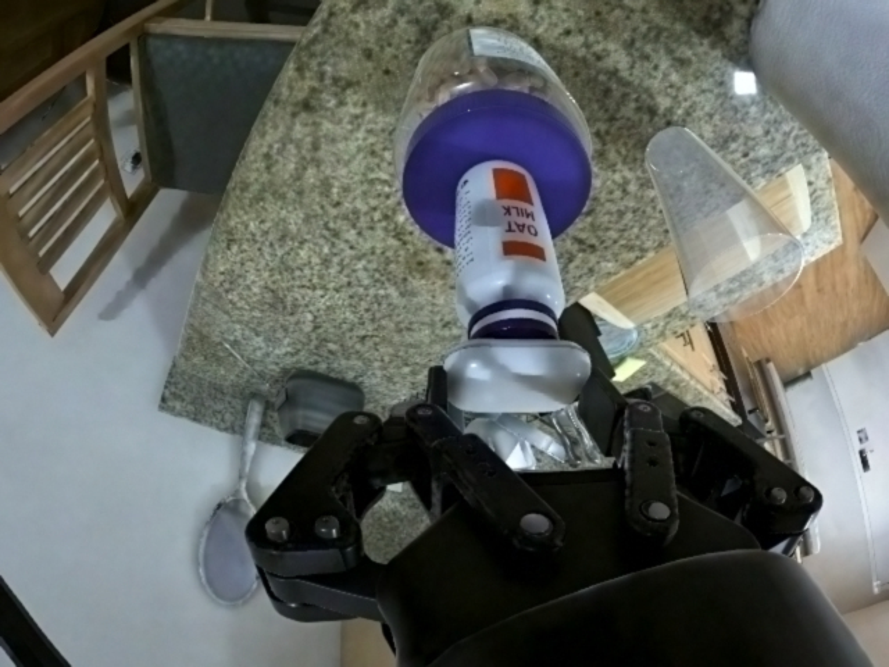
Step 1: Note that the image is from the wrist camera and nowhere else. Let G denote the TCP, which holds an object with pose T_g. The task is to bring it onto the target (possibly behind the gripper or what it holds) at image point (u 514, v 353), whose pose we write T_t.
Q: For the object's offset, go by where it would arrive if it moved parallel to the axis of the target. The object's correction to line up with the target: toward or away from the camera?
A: Toward
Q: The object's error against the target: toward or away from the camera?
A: Away
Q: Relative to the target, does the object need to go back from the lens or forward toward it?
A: Forward toward the lens, 2.4 mm.
